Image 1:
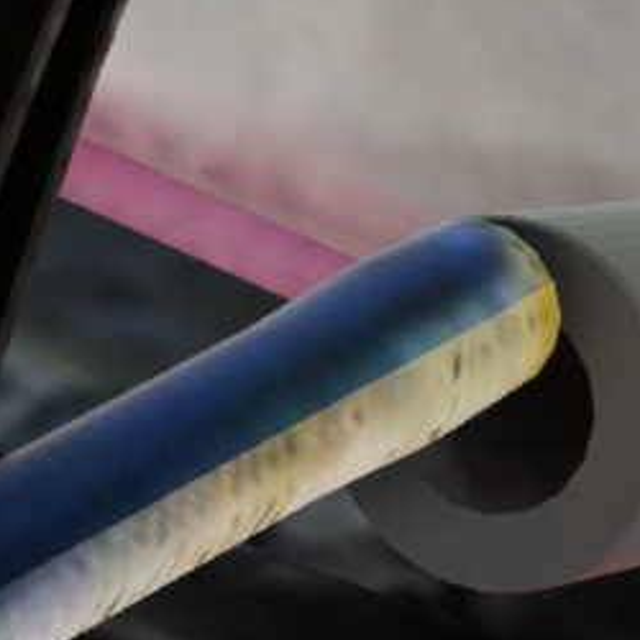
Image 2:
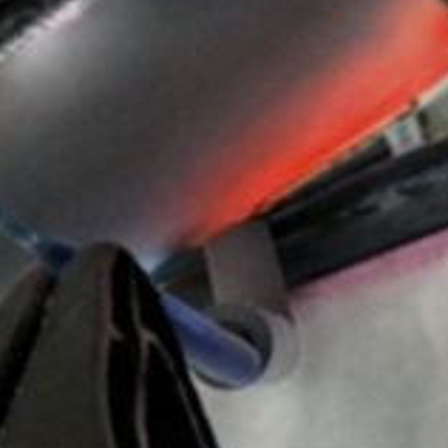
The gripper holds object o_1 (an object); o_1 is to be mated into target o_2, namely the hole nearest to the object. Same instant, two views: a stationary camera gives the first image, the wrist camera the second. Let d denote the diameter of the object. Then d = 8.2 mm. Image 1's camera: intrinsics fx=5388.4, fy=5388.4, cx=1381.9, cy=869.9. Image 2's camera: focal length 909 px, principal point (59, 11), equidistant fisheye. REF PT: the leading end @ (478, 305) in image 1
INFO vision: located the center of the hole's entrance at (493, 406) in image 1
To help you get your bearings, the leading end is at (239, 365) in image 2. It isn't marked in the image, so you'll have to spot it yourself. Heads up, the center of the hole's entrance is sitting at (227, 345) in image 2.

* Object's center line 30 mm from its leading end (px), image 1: (140, 491)
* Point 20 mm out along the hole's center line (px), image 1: (283, 441)
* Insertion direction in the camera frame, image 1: [0.28, -0.16, 0.95]
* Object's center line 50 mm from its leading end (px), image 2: (136, 303)
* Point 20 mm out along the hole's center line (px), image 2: (203, 343)
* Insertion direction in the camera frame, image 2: [0.38, 0.37, 0.85]
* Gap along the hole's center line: 2 mm
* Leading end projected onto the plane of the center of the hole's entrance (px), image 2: (241, 365)
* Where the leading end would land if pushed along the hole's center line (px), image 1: (495, 303)
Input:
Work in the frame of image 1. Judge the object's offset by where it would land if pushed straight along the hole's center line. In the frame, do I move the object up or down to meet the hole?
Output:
down
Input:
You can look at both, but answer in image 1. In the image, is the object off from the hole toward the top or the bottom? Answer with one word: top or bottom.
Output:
top
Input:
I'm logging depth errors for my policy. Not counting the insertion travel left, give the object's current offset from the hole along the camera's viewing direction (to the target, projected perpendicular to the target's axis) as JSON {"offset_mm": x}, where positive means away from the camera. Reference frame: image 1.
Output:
{"offset_mm": -1}
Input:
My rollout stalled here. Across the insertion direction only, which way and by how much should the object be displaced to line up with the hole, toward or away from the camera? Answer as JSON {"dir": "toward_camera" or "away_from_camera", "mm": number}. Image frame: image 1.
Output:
{"dir": "away_from_camera", "mm": 1}
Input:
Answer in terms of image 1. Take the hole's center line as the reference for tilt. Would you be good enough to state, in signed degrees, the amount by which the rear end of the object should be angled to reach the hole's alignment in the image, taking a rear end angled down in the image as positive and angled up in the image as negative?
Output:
-11°
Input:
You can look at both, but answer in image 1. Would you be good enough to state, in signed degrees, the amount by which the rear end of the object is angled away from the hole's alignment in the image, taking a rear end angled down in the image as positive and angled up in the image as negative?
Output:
+11°
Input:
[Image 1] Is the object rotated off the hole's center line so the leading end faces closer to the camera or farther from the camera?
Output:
Closer
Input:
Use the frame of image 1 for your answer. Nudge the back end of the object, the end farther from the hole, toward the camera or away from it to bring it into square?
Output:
Toward the camera
